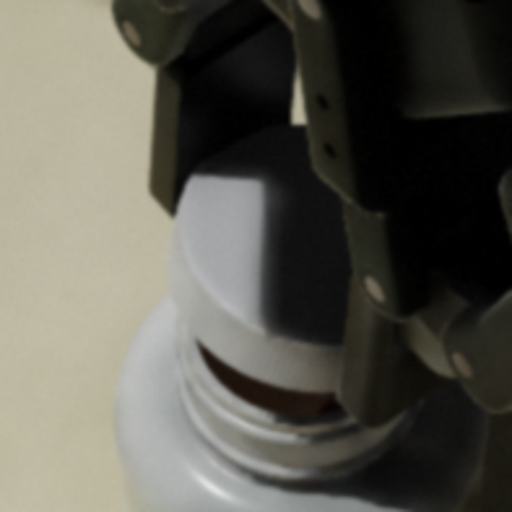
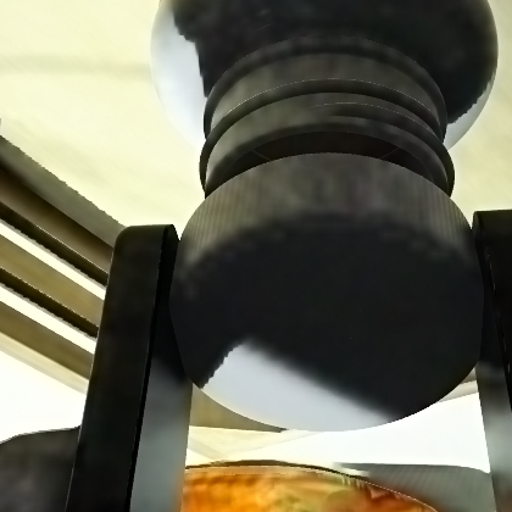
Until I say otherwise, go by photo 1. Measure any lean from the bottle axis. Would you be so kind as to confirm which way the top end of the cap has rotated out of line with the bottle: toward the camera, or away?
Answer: Away

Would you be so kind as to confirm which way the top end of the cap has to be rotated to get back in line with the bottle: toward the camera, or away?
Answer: Toward

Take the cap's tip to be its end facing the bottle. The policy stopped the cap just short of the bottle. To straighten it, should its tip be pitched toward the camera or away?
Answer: Its tip should be pitched away from the camera.

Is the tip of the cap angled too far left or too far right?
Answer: Too far left
